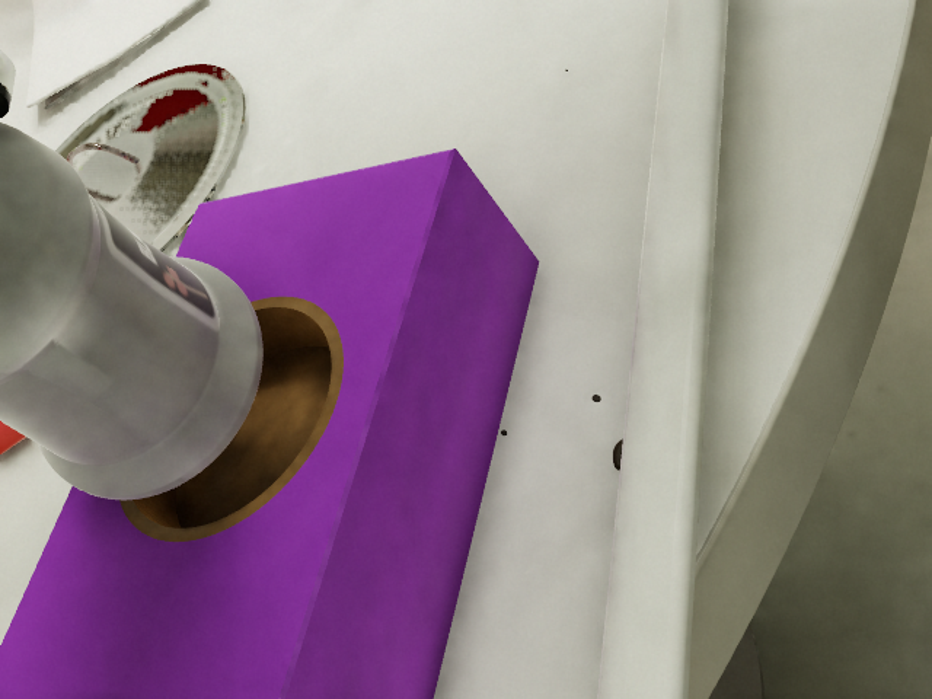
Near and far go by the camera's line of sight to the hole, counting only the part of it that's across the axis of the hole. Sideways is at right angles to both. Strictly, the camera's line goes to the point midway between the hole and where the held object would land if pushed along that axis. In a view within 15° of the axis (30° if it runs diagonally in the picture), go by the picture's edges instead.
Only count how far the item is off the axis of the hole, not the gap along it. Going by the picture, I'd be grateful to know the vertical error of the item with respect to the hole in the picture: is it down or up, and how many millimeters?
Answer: Down, 3.3 mm
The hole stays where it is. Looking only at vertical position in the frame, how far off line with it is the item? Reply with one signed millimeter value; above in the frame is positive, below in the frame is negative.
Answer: -3.3 mm
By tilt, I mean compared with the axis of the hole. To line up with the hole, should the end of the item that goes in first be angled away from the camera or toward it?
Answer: toward
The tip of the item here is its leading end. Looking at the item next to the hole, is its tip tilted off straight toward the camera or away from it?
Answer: Its tip is tilted off away from the camera.
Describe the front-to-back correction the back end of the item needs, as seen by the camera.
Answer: Leaning away from the camera
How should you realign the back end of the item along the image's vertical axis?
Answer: Tilt it up
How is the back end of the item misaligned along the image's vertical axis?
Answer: Tilted down
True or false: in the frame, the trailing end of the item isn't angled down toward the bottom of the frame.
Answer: False
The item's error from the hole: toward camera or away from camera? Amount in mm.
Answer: Away from camera, 7.2 mm.
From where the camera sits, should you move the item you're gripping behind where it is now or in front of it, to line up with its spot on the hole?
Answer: In front
